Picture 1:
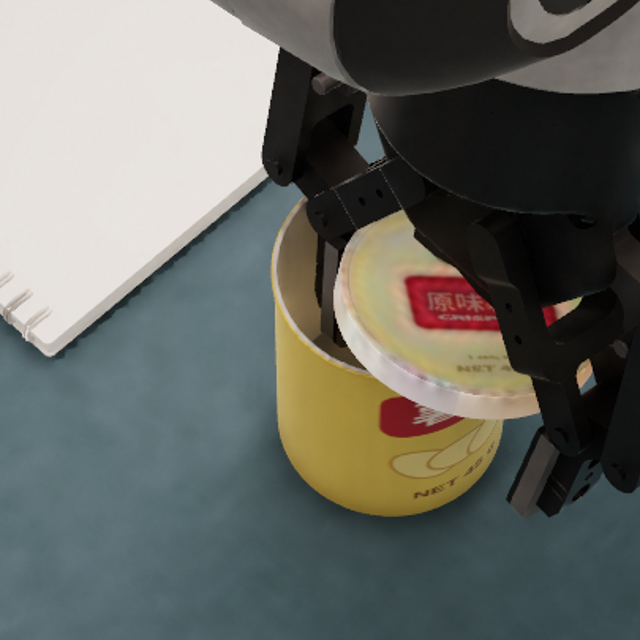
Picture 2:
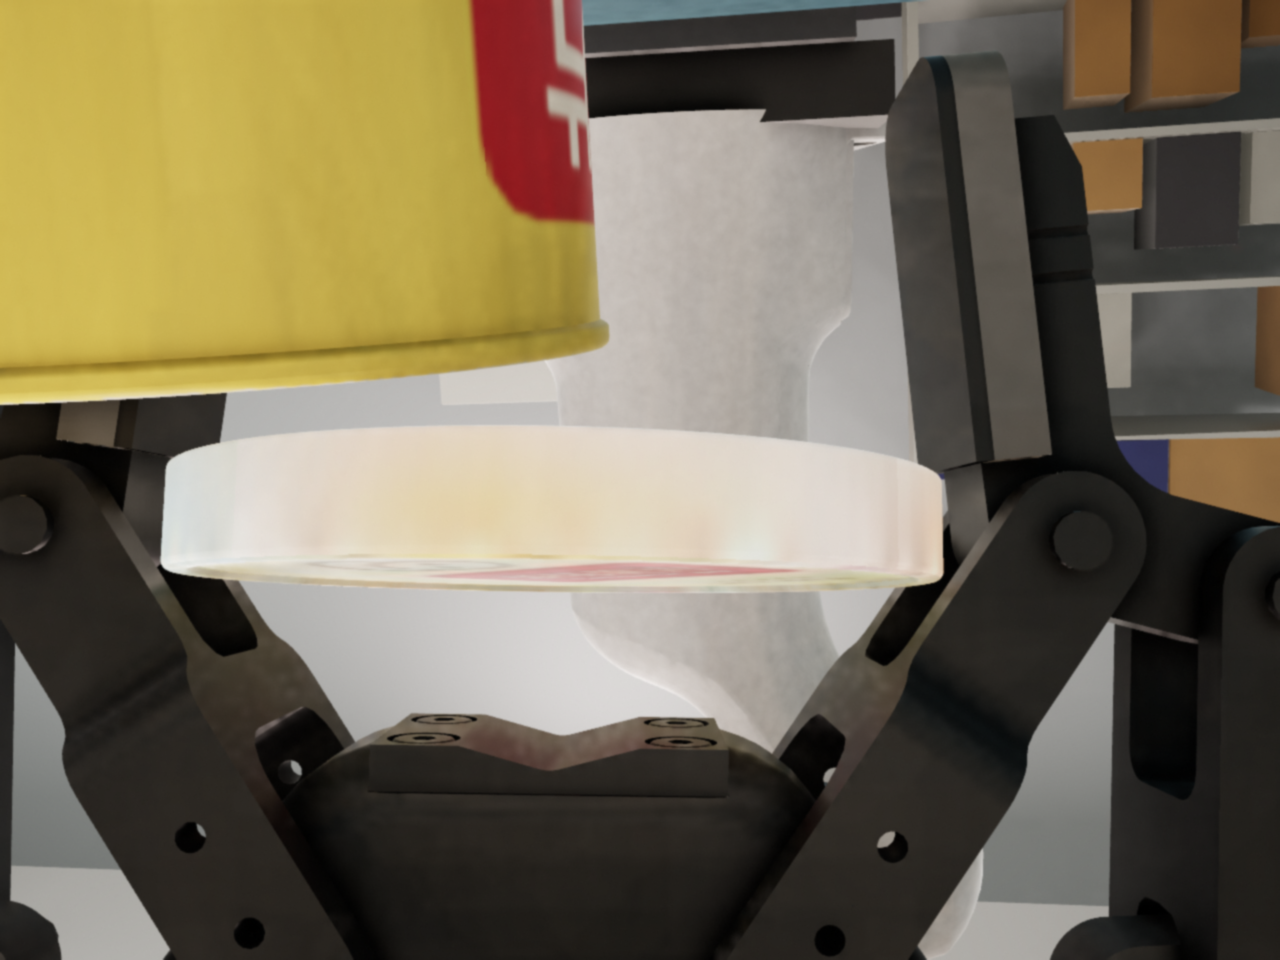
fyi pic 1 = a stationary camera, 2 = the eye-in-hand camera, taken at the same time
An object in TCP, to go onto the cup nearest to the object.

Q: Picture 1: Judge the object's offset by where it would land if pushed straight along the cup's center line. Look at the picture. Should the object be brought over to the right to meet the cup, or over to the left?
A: left

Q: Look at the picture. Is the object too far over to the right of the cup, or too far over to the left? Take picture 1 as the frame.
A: right

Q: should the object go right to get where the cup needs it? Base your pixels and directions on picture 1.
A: no

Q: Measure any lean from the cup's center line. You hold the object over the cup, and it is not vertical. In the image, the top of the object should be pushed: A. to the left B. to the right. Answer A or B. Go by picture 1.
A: A

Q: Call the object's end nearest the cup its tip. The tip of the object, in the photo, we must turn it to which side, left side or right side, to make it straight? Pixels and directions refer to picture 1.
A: right

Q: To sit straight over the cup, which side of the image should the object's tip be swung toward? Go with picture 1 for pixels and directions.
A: Right

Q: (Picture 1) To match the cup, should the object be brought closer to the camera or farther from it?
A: Farther

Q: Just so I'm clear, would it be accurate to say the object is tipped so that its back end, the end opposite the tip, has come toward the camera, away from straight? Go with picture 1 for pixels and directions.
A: No

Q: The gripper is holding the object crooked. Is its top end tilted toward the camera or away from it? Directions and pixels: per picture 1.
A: away

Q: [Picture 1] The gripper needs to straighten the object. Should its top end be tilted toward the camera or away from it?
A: toward
